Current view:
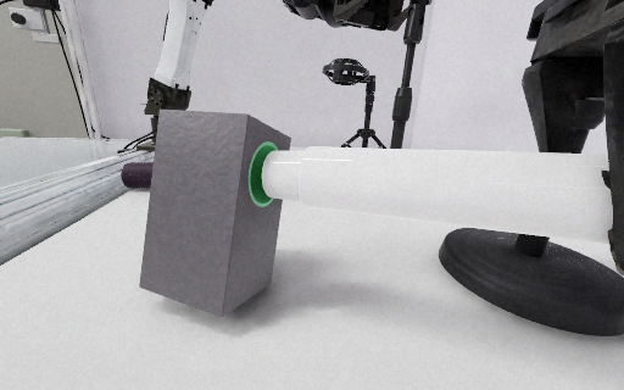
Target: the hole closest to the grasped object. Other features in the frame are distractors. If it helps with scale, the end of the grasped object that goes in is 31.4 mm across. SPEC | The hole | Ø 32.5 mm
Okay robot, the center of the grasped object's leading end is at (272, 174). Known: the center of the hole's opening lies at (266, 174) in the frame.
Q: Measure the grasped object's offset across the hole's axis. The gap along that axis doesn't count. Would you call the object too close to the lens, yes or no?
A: Yes

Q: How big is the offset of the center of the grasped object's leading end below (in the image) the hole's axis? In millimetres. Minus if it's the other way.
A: -1

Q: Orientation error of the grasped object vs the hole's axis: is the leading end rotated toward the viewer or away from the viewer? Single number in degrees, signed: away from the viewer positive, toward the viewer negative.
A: -2

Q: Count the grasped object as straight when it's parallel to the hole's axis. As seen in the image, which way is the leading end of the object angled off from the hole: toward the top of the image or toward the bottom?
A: bottom

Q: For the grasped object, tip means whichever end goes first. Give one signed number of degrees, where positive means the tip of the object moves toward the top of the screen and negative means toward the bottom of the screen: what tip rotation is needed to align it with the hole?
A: 3

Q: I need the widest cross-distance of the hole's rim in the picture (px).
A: 59

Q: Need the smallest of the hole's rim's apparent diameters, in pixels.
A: 29

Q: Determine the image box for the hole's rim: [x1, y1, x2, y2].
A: [250, 145, 280, 203]

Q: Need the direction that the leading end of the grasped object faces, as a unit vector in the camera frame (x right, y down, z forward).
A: [-0.95, -0.09, 0.28]

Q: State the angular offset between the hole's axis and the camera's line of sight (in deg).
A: 61

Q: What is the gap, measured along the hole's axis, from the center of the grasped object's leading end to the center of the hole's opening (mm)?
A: 4

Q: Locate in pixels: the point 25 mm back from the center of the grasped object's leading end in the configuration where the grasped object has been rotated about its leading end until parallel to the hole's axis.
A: (315, 180)

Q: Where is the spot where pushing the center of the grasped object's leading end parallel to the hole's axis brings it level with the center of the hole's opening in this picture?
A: (264, 173)
